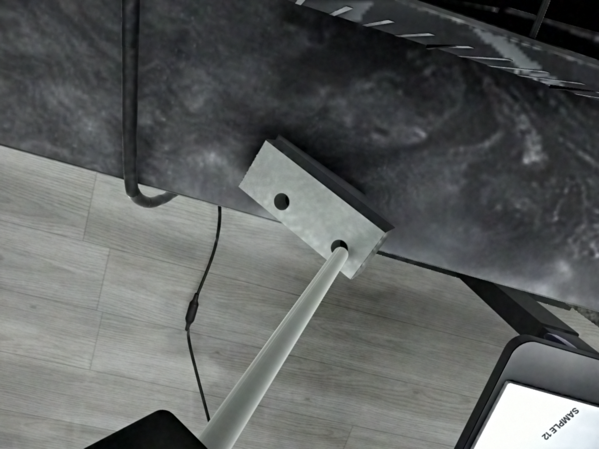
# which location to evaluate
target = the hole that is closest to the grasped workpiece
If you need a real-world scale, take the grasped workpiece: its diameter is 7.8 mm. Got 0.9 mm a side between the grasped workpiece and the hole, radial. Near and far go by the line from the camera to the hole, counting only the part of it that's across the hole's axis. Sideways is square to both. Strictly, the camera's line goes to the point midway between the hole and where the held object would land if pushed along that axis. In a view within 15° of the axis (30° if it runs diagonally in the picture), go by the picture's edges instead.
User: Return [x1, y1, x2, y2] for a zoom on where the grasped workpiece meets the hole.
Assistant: [300, 190, 400, 290]
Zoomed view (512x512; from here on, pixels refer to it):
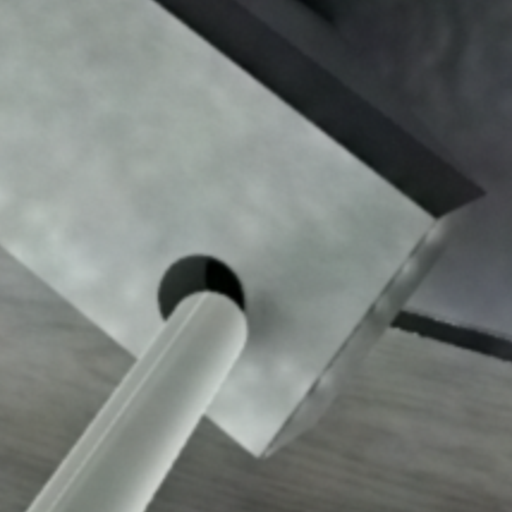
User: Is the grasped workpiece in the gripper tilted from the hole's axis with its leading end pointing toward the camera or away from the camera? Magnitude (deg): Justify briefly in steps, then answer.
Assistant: Leading end at (209, 328)
30 mm back along its center line: (145, 423)
If it were straight, that would be at (92, 386)
The difference has a component of 28.7 px toward the camera
At about 10.05 px/mm, that's 28.7 / 10.05 = 2.9 mm
Its rear end leans asin(2.9 / 30) = 6° that way, so its leading end points away from the camera
=> Away, 6°
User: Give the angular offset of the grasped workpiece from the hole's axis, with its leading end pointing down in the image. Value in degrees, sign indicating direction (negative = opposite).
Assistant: -10
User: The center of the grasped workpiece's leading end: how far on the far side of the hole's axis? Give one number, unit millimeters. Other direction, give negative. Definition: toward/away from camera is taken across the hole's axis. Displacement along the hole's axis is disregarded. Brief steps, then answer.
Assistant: Leading end at (209, 328), hole at (200, 300)
Gap along the axis ≈ 4.7 mm
Pushed straight in, it lands at (225, 320)
Its miss has a component of 13.0 px toward the camera
Scale that way ≈ 8.99 px/mm
Offset = 13.0 / 8.99 = 1.4 mm
=> -1.4
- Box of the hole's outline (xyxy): [158, 254, 244, 345]
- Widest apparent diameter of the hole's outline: 92 px
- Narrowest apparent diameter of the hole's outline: 85 px
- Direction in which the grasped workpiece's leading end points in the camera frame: [0.27, -0.23, 0.94]
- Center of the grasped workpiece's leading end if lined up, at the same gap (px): (184, 307)
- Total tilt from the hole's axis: 11°
